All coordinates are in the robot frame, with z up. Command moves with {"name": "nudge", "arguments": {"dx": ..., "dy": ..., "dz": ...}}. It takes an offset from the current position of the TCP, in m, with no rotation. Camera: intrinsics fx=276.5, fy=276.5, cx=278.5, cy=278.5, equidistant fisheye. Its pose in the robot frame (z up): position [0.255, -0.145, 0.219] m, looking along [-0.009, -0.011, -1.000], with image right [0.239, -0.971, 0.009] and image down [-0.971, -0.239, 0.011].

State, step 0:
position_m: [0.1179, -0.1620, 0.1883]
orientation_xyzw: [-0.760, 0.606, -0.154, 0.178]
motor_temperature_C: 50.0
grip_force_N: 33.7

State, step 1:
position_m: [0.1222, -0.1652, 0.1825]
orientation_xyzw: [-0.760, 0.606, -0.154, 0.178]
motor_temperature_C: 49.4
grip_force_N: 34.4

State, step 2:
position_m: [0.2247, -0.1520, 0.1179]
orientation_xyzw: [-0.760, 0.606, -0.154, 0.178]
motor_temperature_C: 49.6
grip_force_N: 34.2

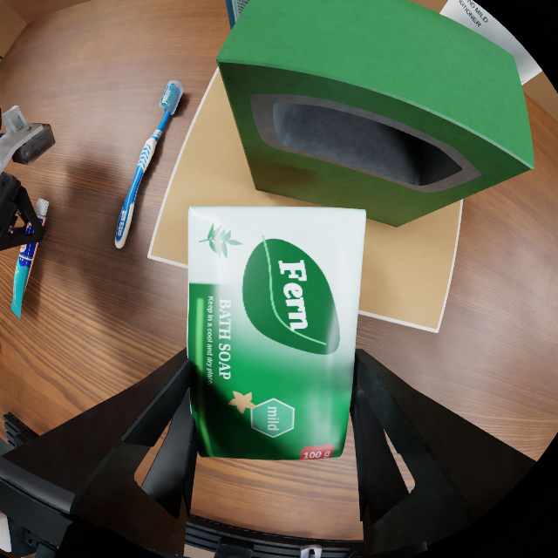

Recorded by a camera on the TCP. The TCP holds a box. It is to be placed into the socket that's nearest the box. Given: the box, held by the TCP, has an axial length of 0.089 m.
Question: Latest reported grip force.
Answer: 34.2 N
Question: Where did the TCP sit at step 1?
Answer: [0.1222, -0.1652, 0.1825]
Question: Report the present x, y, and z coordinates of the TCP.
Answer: [0.2247, -0.1520, 0.1179]
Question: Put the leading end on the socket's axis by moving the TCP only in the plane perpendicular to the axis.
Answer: {"name": "nudge", "arguments": {"dx": 0.0000, "dy": -0.0215, "dz": 0.0186}}
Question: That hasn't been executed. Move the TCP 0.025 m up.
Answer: {"name": "nudge", "arguments": {"dx": 0.0000, "dy": 0.0000, "dz": 0.0250}}
